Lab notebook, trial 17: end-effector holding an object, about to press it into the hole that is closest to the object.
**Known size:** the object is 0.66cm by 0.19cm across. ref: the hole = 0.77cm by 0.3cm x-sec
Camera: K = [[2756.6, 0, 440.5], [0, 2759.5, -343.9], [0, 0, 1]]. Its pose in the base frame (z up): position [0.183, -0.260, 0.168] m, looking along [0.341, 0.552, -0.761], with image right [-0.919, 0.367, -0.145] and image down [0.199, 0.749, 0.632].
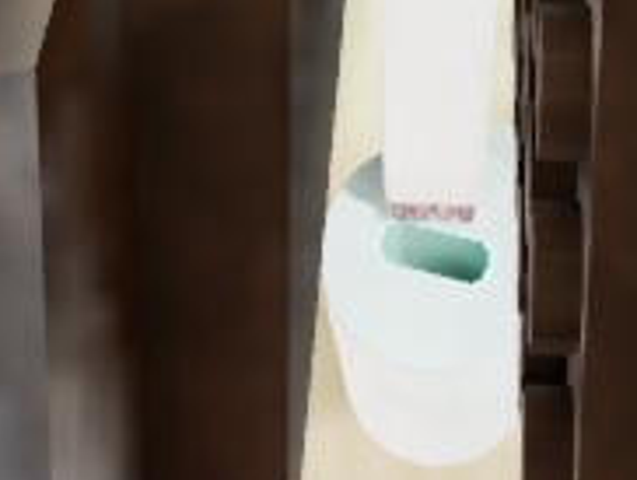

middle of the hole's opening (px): (434, 252)
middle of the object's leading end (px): (433, 213)
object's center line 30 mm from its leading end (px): (436, 50)
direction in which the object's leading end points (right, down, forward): [-0.01, 0.50, 0.87]
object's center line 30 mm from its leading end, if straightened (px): (429, 107)
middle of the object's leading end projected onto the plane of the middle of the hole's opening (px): (433, 221)
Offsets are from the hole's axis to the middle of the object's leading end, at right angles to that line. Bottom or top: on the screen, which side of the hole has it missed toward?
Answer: top
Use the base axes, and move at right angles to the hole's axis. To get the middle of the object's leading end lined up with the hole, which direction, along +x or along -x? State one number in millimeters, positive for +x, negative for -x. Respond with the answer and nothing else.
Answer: 0
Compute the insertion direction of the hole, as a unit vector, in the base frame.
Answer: [0.39, 0.80, -0.45]
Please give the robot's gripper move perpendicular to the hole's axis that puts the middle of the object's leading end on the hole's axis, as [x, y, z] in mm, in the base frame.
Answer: [0.0, 1.0, 1.9]
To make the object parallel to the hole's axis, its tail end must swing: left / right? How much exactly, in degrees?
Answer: left, 1°
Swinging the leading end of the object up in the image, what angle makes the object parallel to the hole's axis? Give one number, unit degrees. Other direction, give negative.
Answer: 7
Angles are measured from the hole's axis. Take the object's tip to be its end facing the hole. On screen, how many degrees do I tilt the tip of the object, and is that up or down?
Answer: 7°, up
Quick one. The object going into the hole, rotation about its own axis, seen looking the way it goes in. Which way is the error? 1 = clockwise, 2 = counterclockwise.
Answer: 2
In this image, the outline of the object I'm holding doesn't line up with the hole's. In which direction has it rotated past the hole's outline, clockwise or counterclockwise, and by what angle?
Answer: Counterclockwise, 13°.
